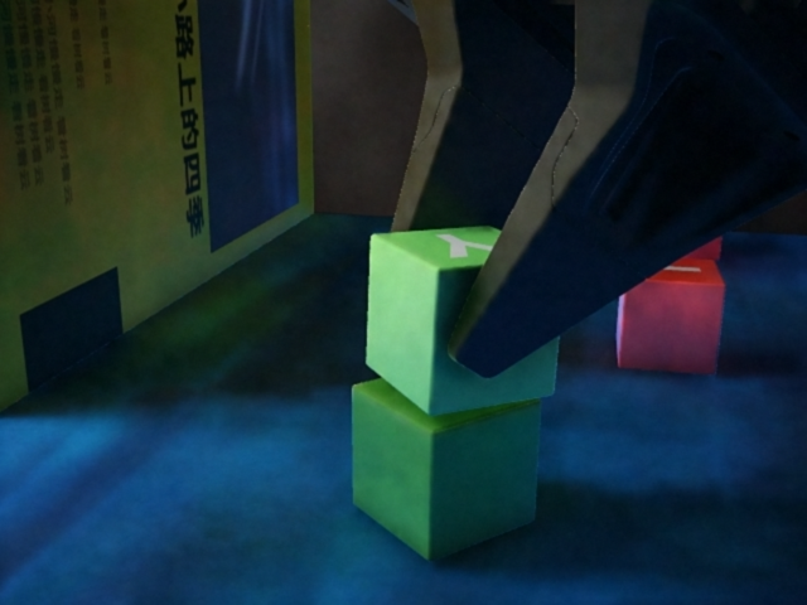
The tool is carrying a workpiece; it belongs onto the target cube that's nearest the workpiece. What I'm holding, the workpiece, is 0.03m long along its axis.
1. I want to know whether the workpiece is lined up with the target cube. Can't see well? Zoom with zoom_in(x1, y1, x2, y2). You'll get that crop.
zoom_in(180, 140, 590, 550)
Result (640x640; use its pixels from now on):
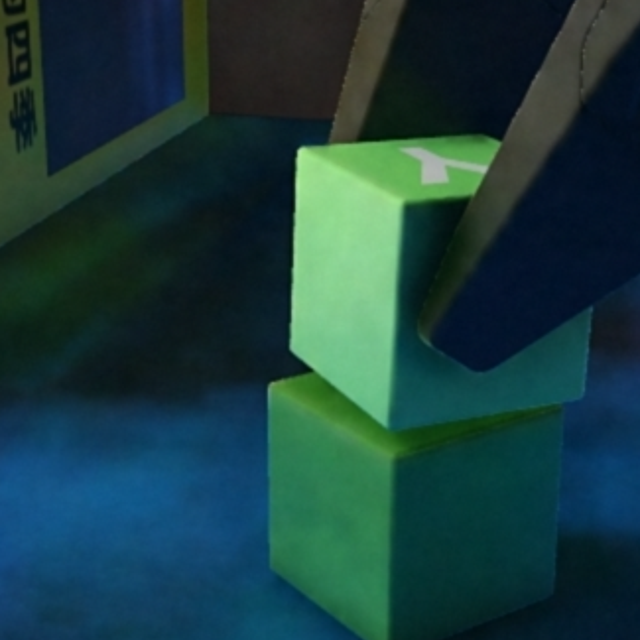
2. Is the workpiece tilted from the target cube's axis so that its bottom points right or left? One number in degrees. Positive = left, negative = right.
2
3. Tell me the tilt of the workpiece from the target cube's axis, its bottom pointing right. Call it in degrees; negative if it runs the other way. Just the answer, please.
-2
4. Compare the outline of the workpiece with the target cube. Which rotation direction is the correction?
Counterclockwise
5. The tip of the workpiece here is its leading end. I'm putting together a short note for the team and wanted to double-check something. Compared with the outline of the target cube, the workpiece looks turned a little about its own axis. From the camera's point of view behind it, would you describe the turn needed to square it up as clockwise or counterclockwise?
Counterclockwise
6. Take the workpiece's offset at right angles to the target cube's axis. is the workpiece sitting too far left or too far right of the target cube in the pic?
too far right
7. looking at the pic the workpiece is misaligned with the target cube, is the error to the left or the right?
to the right
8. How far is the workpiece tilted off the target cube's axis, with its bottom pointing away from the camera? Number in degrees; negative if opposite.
0
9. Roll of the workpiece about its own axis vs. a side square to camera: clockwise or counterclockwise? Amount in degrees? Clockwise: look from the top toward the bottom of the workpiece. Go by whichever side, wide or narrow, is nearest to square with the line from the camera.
31 deg counterclockwise
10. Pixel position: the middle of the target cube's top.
[414, 392]
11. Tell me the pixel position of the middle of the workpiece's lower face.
[432, 375]
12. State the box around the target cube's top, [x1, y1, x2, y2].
[265, 338, 568, 456]
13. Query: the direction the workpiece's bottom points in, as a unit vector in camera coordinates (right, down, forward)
[-0.04, 0.95, 0.30]
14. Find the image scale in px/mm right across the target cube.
7.2
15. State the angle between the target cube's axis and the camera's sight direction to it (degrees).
67
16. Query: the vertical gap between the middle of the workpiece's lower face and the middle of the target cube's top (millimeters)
3.4
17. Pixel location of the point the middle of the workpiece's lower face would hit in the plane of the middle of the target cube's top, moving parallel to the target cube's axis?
[431, 398]
